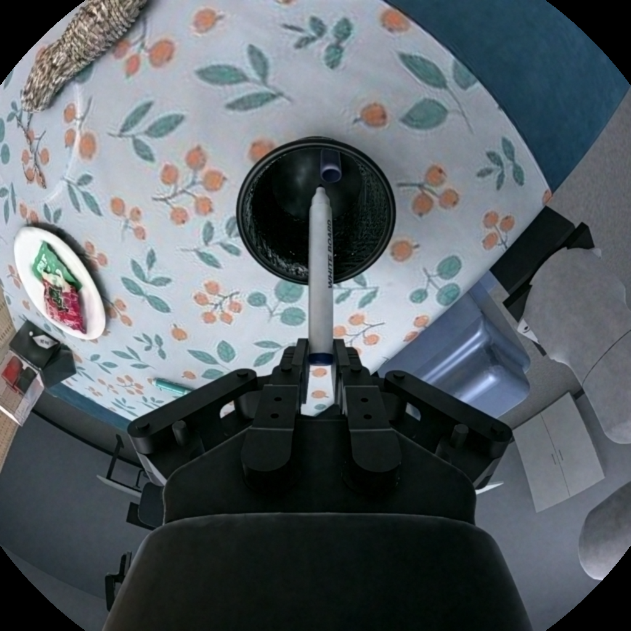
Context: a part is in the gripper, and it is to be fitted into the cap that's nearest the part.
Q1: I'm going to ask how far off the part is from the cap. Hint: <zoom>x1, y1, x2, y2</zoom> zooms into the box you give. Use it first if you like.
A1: <zoom>280, 150, 380, 250</zoom>
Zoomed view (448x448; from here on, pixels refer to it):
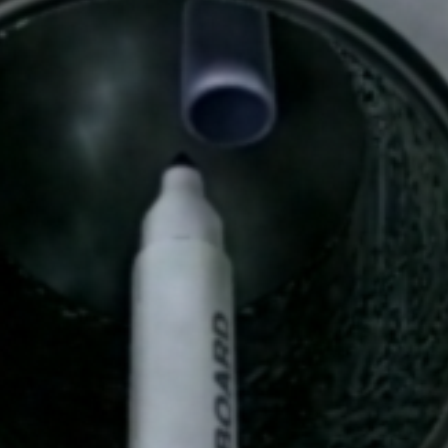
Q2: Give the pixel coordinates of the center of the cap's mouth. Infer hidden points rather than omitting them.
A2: [229, 115]
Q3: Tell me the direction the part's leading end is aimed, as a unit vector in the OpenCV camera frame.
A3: [0.01, -0.95, 0.31]
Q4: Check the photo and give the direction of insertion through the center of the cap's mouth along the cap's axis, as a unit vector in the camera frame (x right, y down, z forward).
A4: [0.01, -0.96, 0.29]
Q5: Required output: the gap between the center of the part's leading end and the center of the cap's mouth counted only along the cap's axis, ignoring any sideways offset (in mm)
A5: 6.0 mm
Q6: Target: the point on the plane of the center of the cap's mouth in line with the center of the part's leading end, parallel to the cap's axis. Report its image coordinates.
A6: [181, 131]
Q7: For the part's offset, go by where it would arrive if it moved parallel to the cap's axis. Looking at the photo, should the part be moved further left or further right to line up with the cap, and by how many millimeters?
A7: Further right, 8.2 mm
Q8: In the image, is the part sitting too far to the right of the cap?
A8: No
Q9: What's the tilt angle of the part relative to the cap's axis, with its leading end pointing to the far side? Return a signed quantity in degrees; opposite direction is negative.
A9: 1.0
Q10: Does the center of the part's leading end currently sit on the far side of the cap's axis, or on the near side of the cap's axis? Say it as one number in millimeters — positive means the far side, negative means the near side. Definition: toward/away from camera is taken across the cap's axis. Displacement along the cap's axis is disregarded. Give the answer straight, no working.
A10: 3.8
